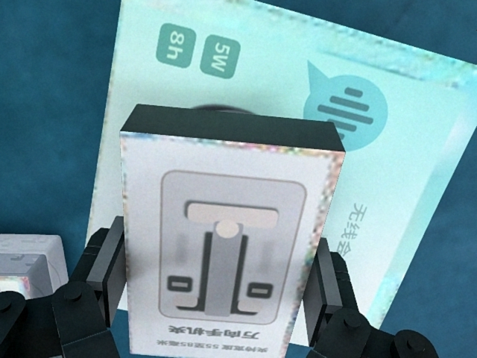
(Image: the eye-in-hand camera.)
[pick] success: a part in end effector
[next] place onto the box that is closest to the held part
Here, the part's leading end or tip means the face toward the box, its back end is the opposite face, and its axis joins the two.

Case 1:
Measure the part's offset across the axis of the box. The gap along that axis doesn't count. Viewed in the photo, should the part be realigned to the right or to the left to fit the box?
Right
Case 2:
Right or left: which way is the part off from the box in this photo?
It's off to the left.
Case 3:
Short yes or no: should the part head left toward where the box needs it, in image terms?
No
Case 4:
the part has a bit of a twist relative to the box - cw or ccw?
ccw
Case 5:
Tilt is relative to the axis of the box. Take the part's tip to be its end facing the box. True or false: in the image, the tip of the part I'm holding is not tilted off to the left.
True
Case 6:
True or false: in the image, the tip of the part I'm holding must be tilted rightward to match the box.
False
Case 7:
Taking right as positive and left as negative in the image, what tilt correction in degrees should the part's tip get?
-2.2°
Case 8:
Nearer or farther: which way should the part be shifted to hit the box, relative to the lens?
Nearer
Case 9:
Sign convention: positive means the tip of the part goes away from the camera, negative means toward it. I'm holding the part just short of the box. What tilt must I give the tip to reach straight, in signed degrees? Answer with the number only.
9.9
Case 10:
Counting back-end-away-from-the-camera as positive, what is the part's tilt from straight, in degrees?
9.9 degrees
